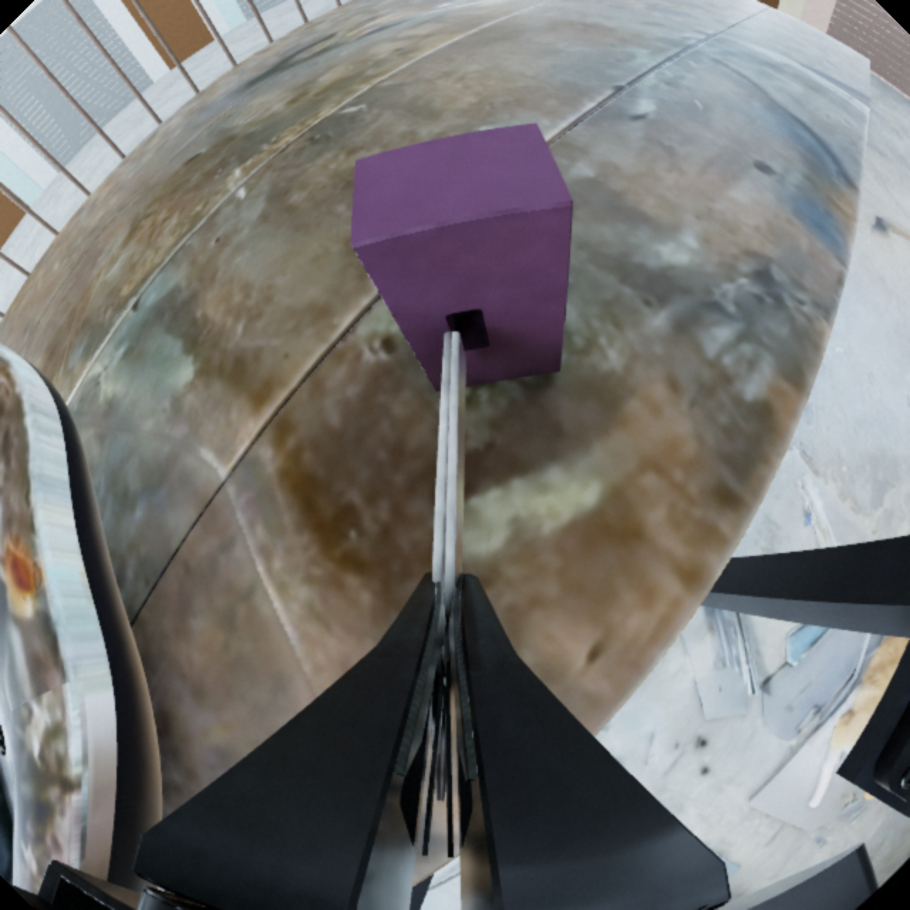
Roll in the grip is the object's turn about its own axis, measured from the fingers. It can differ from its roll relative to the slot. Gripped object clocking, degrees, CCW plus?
+8°
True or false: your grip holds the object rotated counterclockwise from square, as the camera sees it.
True
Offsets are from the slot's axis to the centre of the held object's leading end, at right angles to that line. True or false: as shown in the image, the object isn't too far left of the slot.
False
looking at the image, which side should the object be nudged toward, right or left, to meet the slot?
right
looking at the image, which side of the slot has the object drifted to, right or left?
left
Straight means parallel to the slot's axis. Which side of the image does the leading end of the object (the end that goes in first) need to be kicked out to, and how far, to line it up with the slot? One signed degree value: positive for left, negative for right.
8°
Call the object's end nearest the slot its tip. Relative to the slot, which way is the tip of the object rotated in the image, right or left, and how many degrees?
Right, 8 degrees
